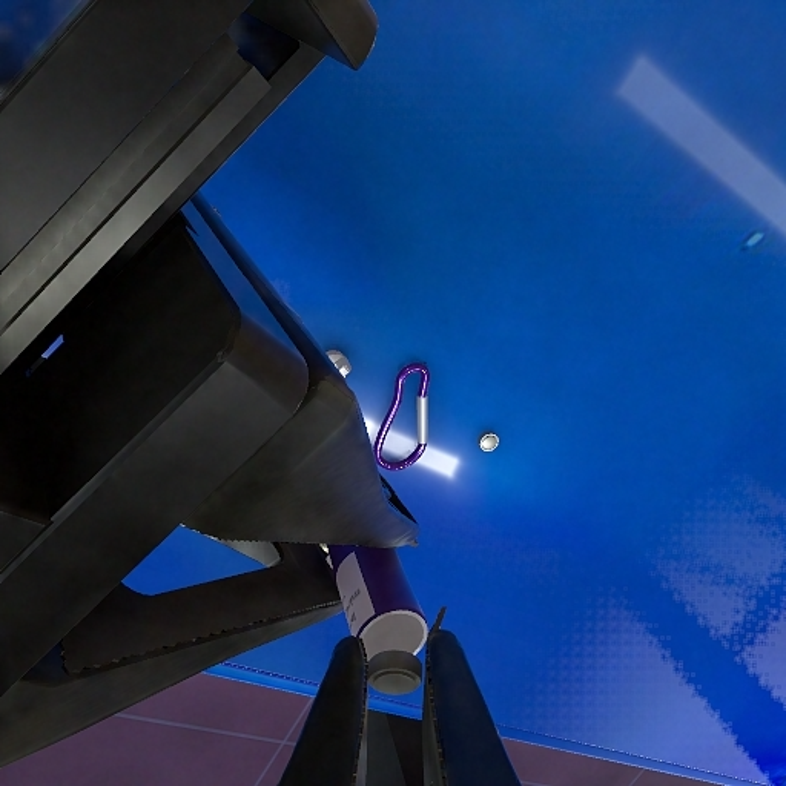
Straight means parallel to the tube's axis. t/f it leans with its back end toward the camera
false
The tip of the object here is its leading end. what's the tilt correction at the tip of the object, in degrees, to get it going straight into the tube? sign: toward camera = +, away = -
-10°
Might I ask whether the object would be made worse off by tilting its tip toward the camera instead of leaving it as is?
Yes
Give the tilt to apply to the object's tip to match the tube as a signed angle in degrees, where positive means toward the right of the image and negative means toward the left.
-18°
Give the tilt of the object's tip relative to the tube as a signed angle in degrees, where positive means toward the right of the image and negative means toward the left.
+18°
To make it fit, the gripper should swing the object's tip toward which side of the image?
Left
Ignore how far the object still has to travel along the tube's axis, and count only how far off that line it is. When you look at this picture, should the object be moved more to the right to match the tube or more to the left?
right
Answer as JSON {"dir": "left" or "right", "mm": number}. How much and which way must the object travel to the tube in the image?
{"dir": "right", "mm": 1.0}
